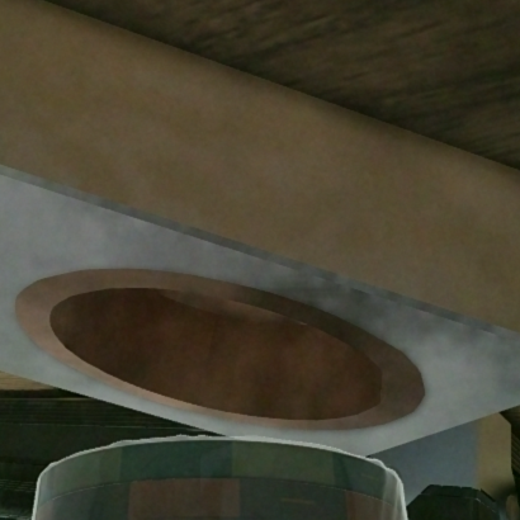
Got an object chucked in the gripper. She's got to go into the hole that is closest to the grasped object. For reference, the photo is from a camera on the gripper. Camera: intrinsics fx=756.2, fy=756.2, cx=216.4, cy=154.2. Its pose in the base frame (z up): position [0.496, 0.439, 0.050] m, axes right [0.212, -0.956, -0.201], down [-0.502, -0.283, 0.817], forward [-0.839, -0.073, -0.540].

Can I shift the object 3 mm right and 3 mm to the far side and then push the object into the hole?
Not yet. That move goes the wrong way. Swing the object's rear end 11° left and 4° to the far side, pivoting on its leading end. Move the object 3 mm left and 3 mm to the far side. Then guide it straight in.
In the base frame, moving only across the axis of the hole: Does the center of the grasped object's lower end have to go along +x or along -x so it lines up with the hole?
-x
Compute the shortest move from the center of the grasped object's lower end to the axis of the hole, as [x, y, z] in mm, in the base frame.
[-3.6, 2.9, 0.0]
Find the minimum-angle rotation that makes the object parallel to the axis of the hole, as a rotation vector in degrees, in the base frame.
[-10, -5, 0]
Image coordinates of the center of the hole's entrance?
x=214, y=363
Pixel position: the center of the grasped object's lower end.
x=220, y=483
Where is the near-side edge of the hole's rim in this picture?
x=224, y=298
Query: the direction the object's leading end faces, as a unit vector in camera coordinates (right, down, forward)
[0.01, -0.80, 0.59]
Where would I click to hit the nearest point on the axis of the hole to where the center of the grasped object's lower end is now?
x=190, y=481
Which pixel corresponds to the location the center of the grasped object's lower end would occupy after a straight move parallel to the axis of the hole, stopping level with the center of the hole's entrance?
x=242, y=362
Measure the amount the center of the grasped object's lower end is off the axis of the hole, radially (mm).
5 mm
